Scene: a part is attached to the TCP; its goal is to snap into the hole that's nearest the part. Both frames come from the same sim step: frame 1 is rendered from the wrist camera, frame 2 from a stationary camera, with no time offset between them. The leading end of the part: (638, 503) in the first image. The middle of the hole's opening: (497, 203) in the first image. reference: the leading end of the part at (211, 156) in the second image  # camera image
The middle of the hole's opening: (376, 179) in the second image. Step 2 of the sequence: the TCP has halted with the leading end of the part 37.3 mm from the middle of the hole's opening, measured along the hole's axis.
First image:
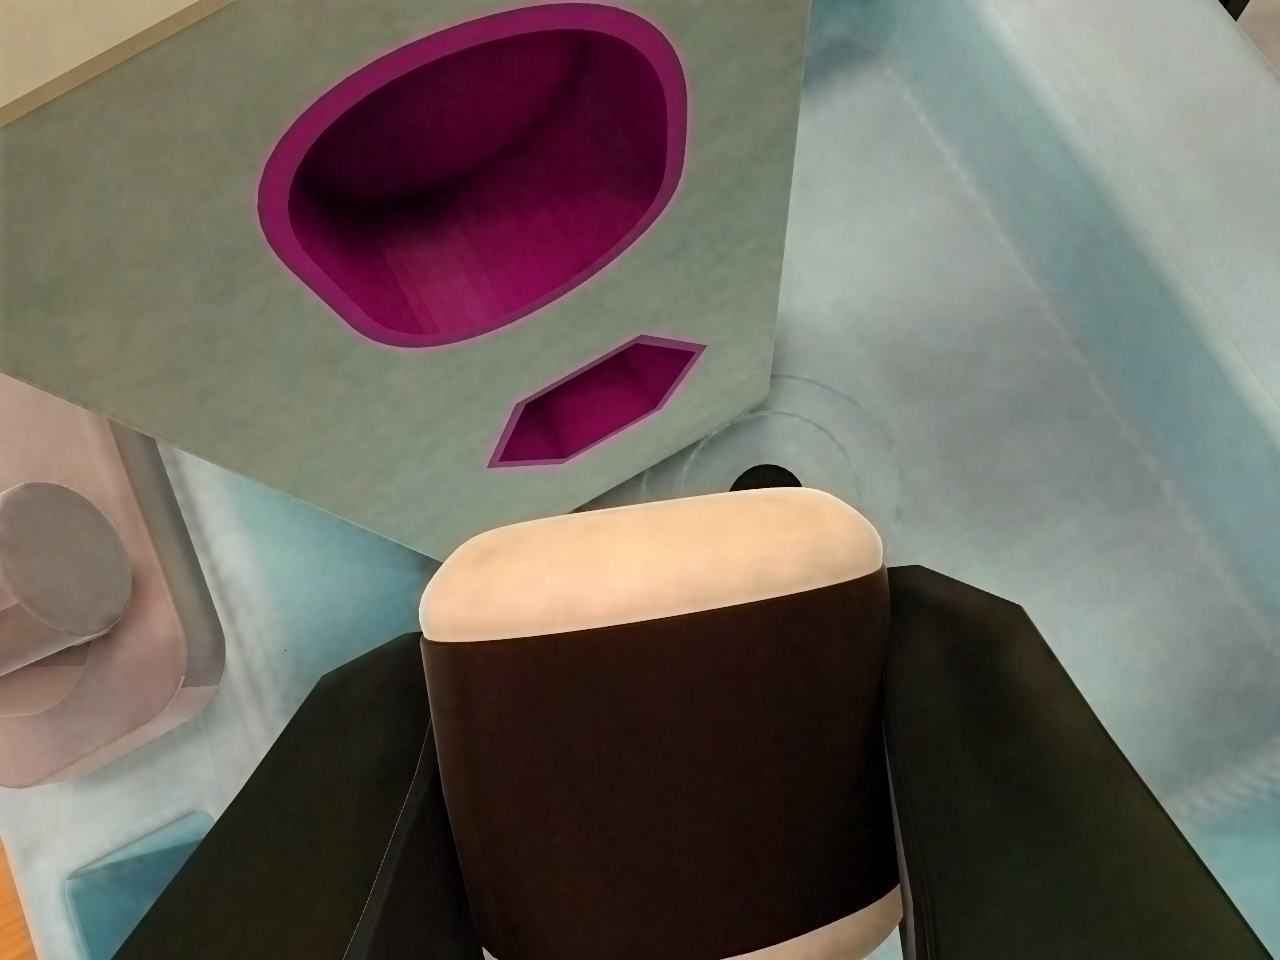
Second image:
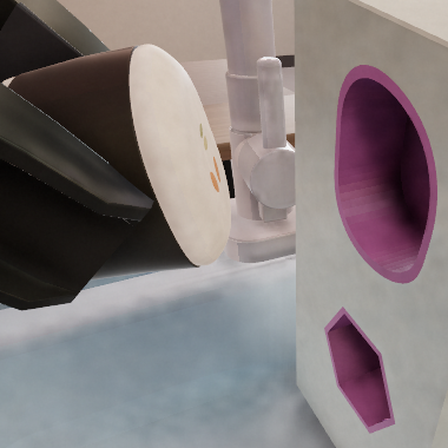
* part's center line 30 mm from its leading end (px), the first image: (692, 883)
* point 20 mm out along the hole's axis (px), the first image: (587, 362)
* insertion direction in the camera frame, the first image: [-0.48, -0.84, 0.25]
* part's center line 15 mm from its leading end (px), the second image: (131, 170)
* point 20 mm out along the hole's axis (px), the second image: (299, 196)
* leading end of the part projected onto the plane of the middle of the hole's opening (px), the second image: (375, 129)
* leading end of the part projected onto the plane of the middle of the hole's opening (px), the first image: (440, 149)
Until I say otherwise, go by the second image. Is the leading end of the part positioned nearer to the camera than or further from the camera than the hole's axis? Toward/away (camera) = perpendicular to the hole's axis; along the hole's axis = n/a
nearer
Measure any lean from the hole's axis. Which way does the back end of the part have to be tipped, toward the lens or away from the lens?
Toward the lens
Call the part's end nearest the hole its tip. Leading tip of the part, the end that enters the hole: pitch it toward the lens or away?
Away
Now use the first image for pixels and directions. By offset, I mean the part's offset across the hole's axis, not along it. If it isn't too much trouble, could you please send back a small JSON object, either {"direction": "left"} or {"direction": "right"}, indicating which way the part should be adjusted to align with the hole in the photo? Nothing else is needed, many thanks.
{"direction": "right"}
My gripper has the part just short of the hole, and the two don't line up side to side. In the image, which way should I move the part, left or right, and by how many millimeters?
Right, 2 mm
